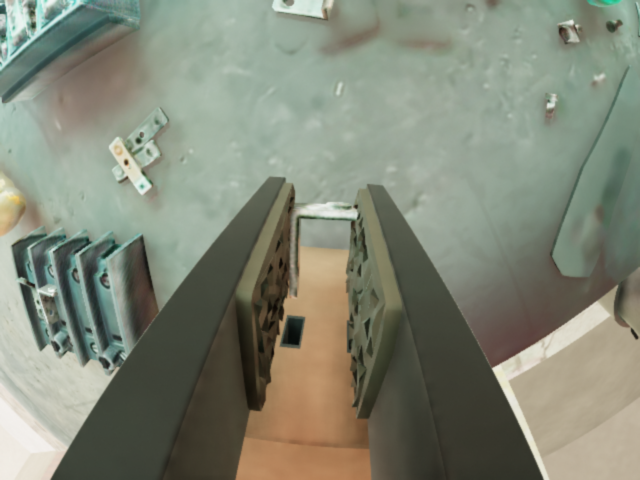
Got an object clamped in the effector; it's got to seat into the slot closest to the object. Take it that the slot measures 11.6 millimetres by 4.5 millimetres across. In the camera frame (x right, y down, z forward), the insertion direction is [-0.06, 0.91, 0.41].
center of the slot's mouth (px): [293, 330]
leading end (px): [294, 293]
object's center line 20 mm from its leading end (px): [296, 214]
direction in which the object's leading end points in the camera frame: [-0.05, 0.96, 0.28]
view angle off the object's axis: 64.3 deg
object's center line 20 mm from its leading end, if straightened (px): [296, 218]
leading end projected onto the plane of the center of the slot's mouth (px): [293, 337]
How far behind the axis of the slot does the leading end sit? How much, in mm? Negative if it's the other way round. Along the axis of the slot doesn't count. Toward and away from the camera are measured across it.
-3
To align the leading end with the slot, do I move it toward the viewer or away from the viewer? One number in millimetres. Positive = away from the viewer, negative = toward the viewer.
3
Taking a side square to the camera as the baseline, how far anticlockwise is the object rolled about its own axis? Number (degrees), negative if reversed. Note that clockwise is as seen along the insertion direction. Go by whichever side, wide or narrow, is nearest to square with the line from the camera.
-3.7
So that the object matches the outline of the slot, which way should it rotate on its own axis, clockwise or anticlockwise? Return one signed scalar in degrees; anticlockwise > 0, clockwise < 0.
-3.2
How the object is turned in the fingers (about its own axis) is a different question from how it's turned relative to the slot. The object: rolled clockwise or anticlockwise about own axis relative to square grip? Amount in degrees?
anticlockwise, 1.2 deg
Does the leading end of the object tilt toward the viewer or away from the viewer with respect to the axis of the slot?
toward
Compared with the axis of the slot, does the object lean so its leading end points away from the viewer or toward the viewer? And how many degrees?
toward, 7.7 deg
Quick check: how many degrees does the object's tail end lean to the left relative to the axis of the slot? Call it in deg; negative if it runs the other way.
0.4
